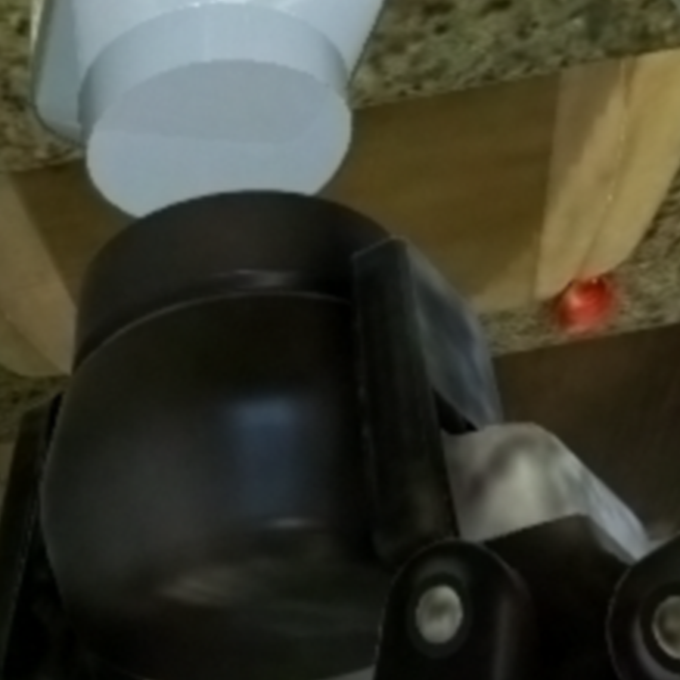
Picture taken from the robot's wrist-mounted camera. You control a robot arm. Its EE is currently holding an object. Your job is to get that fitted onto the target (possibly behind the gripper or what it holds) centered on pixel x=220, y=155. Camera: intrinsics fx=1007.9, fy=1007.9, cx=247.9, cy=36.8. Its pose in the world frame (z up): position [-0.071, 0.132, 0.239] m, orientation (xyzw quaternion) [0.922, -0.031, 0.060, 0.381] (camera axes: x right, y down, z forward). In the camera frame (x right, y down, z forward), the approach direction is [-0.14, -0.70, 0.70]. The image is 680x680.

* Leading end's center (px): (246, 296)
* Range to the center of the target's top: 15.7 cm
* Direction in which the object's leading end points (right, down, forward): [-0.07, -0.65, 0.75]
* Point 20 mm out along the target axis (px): (237, 266)
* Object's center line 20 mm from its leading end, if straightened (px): (267, 433)
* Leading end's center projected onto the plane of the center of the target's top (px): (228, 172)
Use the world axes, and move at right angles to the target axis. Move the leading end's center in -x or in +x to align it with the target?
-x
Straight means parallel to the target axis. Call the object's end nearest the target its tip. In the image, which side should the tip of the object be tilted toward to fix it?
Left
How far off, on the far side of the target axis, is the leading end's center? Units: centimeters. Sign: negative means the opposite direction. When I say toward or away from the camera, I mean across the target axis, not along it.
0.4
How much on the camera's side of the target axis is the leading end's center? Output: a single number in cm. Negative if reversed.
-0.4
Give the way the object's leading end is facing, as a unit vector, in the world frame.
[0.06, -0.07, -1.00]
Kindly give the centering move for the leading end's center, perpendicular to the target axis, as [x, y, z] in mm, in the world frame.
[-1.0, 4.4, 0.0]
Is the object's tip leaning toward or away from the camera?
It's leaning away from the camera.
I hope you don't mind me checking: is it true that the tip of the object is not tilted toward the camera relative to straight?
Yes
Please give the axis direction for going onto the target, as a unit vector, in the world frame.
[0.00, 0.00, -1.00]
